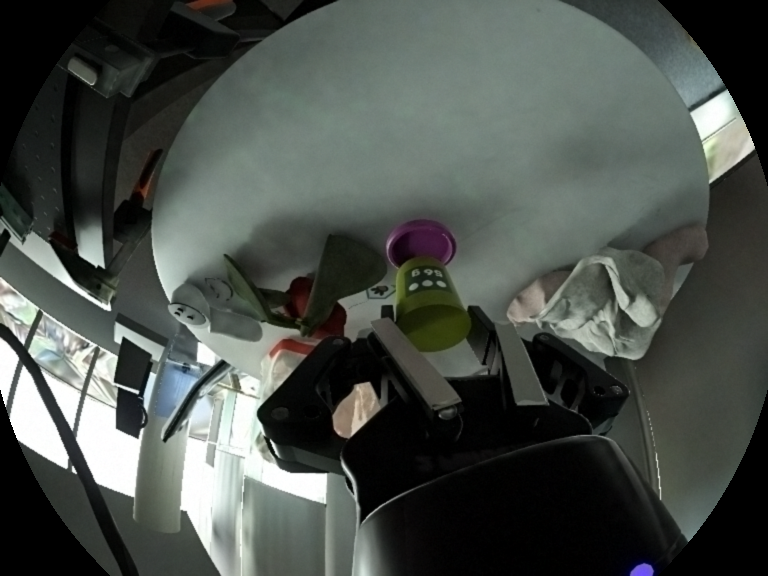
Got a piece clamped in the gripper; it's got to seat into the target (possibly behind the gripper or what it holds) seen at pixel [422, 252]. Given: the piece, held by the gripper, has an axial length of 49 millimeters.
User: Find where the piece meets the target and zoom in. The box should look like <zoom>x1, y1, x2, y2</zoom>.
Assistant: <zoom>350, 170, 550, 370</zoom>
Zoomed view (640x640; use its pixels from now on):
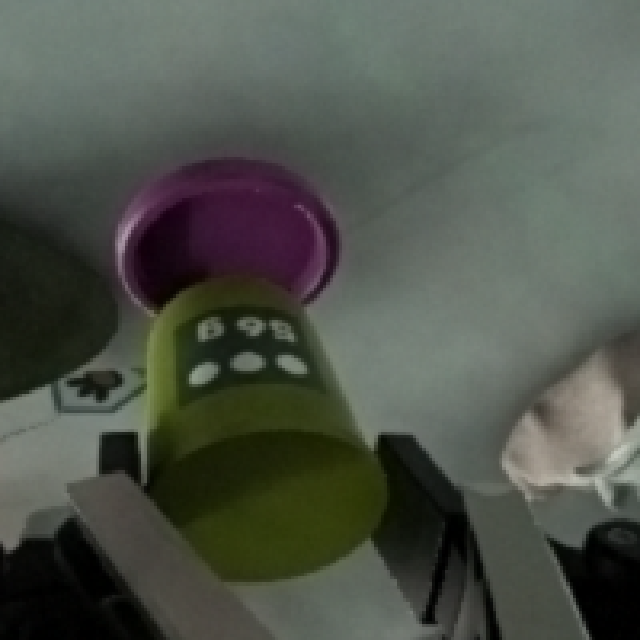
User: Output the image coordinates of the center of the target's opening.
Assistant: [230, 262]
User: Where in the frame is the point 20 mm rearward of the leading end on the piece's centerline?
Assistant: [240, 402]
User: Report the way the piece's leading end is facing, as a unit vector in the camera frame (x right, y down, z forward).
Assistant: [0.00, -0.69, 0.72]
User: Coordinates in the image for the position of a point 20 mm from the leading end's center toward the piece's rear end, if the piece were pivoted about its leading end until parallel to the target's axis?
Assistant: [238, 412]
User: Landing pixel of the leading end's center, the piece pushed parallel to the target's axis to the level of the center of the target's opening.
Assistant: [227, 301]
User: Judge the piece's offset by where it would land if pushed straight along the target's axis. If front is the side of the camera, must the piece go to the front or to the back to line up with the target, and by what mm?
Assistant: To the front, 12.8 mm.
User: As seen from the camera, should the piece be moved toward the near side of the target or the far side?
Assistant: near
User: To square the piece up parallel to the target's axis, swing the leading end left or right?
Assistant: Right
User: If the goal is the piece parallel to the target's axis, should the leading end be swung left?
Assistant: No
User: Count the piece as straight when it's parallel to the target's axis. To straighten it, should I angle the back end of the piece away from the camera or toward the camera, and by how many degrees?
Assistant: Away from the camera, 9.1 degrees
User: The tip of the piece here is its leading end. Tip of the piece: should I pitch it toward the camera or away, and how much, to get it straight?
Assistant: Toward, 9.1°
